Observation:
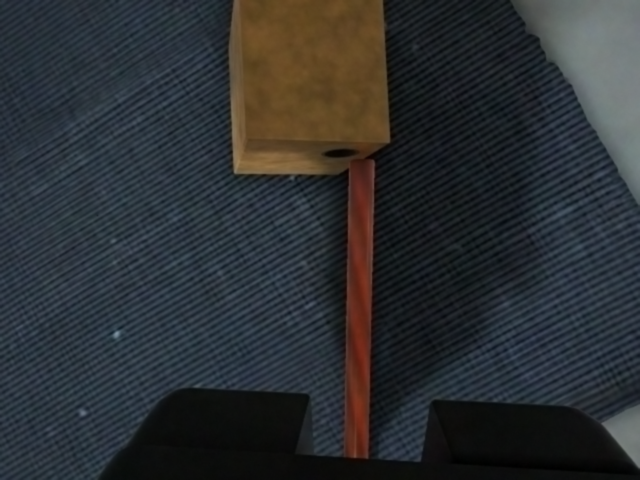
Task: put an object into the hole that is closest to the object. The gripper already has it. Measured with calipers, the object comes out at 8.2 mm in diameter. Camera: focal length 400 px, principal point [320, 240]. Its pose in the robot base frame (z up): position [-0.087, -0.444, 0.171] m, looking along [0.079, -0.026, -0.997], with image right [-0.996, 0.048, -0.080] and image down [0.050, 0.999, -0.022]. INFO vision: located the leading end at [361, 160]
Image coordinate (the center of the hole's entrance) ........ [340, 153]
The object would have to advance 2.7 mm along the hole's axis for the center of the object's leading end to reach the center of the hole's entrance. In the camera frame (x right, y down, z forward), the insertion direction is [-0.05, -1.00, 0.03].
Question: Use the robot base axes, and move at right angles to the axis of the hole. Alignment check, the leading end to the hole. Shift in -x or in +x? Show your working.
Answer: Move right ≈ -6.9 mm, along [-1.00, 0.00, 0.01]
Move away from the camera ≈ -0.6 mm, along [-0.01, 0.00, -1.00]
x: -6.9 × -1.0 + -0.6 × -0.01 = 6.9 mm
=> +x
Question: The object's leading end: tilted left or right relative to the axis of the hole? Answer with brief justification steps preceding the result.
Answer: Leading end at [361, 160]
50 mm back along its center line: [358, 310]
If it were straight, that would be at [369, 312]
The difference has a component of 10.4 px left
At about 3.03 px/mm, that's 10.4 / 3.03 = 3.4 mm
Its tail end leans asin(3.4 / 50) = 4° that way, so its leading end points right
=> Right
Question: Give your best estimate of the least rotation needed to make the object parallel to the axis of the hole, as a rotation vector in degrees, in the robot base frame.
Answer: [5, 0, 4]
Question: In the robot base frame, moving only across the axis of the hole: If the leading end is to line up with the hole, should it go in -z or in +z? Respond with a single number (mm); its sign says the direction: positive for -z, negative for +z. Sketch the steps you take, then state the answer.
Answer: Move right ≈ -6.9 mm, along [-1.00, 0.00, 0.01]
Move away from the camera ≈ -0.6 mm, along [-0.01, 0.00, -1.00]
z: -6.9 × 0.01 + -0.6 × -1.0 = 0.5 mm
=> -0.5
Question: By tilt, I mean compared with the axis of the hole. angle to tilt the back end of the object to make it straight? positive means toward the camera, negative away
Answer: +5°
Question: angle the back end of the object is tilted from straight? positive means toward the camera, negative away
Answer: -5°
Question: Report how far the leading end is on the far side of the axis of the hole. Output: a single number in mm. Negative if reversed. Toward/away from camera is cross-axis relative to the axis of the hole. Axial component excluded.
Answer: 0.6
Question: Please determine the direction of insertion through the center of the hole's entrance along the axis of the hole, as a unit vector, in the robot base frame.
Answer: [0.00, -1.00, 0.00]
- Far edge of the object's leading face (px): [361, 162]
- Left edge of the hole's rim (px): [324, 154]
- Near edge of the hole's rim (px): [339, 149]
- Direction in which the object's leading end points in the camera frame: [0.01, -1.00, -0.06]
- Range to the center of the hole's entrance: 13.5 cm
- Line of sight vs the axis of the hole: 76 degrees
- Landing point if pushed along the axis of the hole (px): [361, 152]
